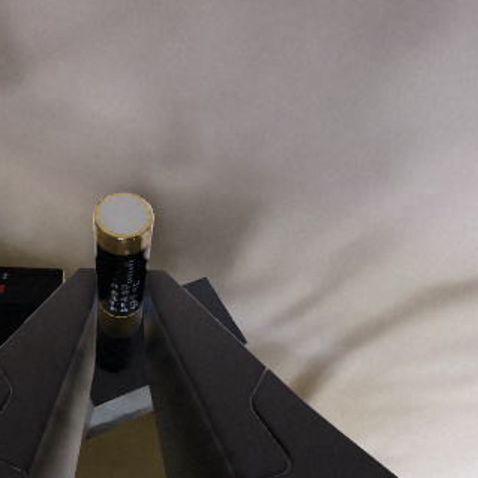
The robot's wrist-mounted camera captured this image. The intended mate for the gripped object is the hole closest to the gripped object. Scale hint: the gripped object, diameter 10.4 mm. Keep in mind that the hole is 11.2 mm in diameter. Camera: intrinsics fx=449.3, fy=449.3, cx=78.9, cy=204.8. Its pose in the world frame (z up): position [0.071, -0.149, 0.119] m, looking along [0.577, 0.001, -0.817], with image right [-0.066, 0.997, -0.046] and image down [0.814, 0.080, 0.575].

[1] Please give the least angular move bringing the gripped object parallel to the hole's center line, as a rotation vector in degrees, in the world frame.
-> [-2, 0, -6]
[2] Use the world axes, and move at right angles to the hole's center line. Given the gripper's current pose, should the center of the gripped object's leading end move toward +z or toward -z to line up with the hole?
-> +z
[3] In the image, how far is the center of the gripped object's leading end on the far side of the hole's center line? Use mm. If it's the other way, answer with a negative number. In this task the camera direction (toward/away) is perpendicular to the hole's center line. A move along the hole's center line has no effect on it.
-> 4
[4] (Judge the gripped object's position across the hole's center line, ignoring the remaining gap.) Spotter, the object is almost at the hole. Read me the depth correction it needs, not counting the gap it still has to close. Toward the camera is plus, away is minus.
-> +4 mm
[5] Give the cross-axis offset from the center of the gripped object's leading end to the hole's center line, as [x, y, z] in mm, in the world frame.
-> [1.3, -0.6, 4.2]
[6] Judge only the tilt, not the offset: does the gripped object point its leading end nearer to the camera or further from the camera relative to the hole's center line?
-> Further
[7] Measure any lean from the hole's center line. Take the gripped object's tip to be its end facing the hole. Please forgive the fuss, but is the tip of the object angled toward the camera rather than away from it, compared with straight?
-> No
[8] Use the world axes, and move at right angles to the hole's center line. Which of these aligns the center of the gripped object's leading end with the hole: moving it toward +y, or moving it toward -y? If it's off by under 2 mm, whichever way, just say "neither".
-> neither
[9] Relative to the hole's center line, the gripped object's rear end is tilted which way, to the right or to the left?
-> Left
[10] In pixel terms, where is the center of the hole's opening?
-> (113, 350)
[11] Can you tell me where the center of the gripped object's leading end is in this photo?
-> (119, 320)
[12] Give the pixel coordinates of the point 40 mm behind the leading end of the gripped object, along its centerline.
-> (122, 229)
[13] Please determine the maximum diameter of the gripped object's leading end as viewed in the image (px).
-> 42 px
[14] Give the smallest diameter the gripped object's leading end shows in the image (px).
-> 39 px
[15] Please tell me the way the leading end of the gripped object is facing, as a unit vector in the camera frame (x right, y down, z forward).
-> [0.06, 0.61, 0.79]
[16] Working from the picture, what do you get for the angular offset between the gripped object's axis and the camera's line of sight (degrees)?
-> 23°
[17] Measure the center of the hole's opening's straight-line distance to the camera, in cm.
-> 12.2 cm
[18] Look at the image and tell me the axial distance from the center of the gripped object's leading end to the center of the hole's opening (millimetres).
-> 8 mm
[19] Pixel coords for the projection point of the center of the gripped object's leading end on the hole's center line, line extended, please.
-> (117, 337)
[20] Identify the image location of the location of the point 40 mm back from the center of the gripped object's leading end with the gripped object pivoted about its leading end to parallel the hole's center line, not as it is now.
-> (146, 229)
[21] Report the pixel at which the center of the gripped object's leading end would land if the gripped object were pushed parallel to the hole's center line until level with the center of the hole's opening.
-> (115, 334)
